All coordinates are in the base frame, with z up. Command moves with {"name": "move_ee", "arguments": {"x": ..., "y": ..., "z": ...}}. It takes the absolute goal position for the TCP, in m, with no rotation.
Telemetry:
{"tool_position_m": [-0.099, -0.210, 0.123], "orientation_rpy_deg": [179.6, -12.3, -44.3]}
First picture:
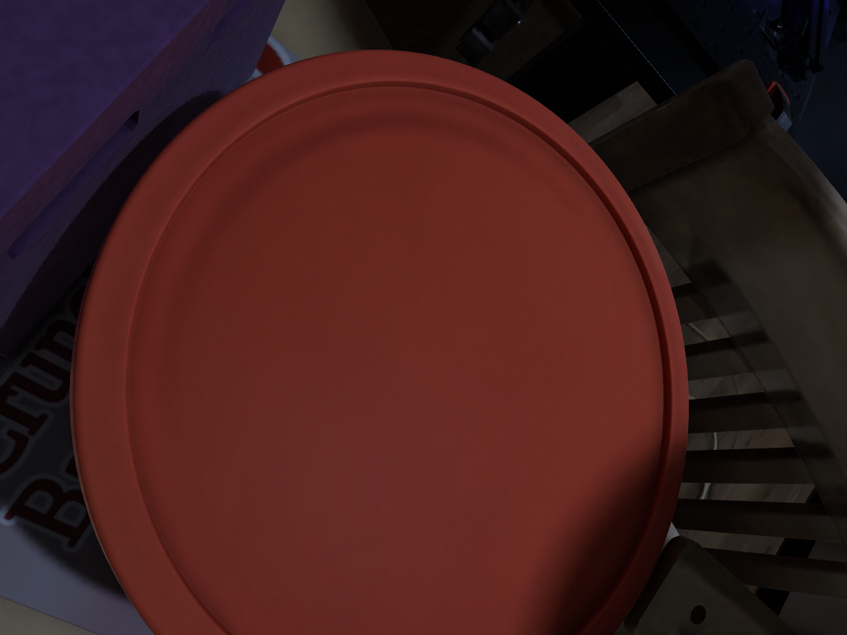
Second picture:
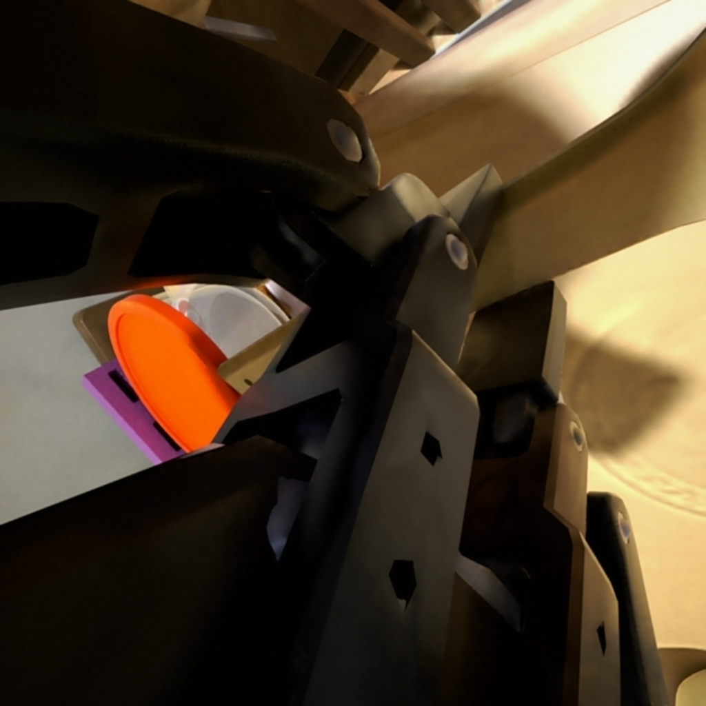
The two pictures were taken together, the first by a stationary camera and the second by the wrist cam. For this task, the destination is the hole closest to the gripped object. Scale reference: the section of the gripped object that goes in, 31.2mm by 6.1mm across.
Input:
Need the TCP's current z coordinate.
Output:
0.123 m
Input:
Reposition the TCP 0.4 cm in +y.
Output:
{"name": "move_ee", "arguments": {"x": -0.099, "y": -0.206, "z": 0.123}}
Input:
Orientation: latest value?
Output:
[179.6, -12.3, -44.3]
